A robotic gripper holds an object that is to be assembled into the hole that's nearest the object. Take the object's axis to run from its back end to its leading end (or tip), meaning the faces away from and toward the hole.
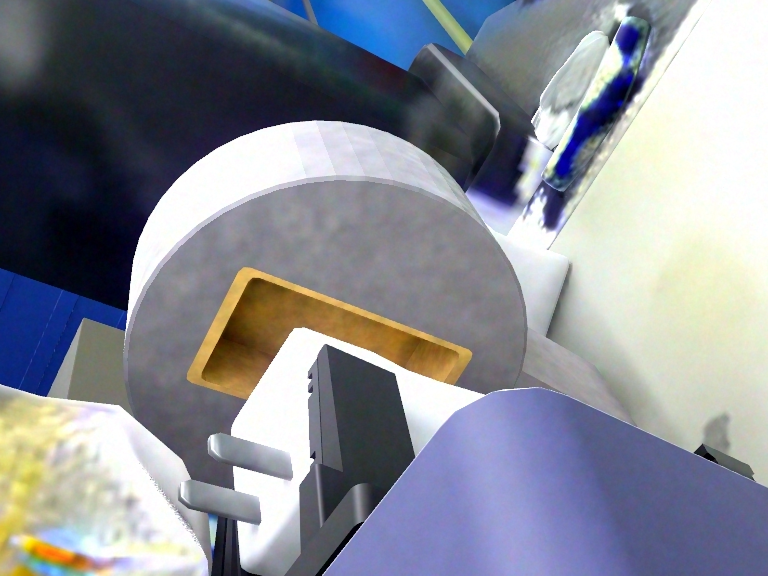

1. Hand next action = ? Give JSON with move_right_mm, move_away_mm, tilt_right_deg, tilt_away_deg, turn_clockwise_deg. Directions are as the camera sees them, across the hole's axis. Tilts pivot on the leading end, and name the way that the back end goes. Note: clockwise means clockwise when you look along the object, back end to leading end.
{"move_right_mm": -8.4, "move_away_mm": 9.3, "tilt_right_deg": 1, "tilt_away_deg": -6, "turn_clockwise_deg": -2}
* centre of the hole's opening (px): (333, 365)
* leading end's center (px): (382, 413)
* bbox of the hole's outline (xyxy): [198, 275, 462, 443]
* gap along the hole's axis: 37 mm
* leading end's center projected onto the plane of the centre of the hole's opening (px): (356, 329)
